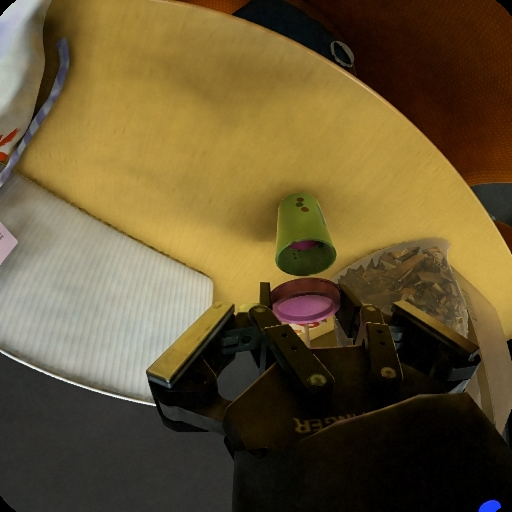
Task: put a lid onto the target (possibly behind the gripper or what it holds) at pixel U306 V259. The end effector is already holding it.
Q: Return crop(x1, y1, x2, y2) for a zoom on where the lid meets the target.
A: crop(240, 210, 380, 350)
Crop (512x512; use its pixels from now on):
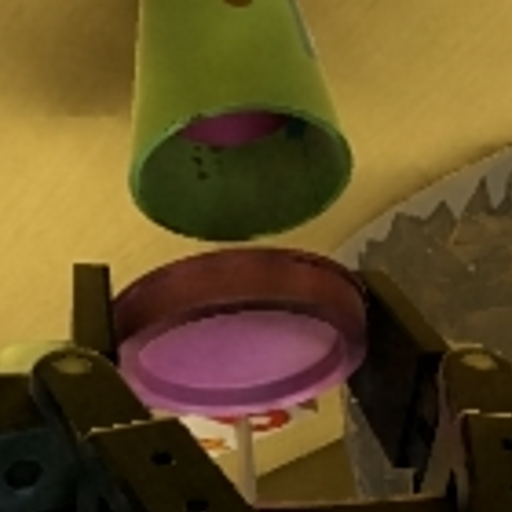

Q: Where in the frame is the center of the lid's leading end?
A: (235, 320)

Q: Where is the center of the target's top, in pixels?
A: (242, 180)

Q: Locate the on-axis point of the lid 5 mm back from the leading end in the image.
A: (238, 344)

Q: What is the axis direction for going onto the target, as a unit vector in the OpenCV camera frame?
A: [0.02, -0.79, 0.62]

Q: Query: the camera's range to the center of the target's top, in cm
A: 17.5 cm

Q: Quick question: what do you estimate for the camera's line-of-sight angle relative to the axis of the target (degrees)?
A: 53.4

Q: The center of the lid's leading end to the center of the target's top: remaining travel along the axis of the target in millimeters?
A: 28.0 mm

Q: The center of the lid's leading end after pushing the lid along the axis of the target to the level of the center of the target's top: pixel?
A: (223, 197)

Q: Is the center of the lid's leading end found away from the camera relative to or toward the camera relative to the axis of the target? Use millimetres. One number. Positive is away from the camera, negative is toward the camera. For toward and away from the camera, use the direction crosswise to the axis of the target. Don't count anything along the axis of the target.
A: 5.0

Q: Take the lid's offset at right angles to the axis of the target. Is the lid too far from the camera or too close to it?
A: Too far from the camera, by 5.0 mm.

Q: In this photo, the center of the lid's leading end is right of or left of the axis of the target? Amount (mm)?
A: 4.1 mm left

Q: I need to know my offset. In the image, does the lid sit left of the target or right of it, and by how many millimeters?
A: Left of it, 4.1 mm

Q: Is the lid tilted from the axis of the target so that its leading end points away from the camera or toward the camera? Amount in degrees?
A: 1.1 degrees away

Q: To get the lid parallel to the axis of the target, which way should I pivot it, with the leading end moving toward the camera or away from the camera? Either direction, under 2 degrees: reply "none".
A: none
